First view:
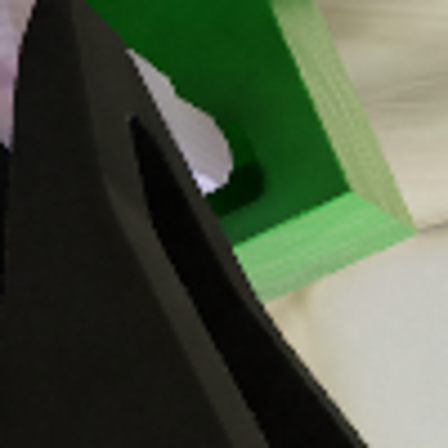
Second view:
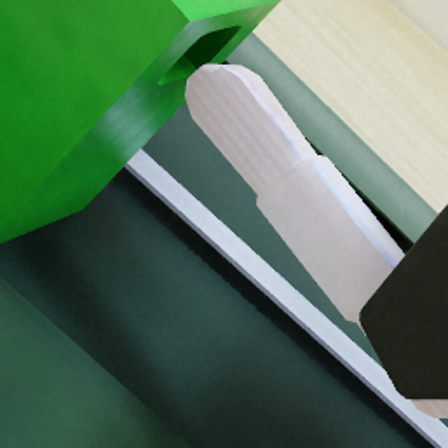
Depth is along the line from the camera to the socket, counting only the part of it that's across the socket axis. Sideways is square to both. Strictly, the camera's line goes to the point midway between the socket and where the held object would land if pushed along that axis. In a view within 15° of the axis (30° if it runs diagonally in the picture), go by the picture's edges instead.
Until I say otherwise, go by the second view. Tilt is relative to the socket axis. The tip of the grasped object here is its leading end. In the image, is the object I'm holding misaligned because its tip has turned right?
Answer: Yes
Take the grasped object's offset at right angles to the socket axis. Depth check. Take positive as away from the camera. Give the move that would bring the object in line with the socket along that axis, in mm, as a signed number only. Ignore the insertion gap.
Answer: -2.0
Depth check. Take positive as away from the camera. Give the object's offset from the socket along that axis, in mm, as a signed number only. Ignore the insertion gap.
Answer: +2.0
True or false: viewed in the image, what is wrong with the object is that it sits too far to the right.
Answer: False
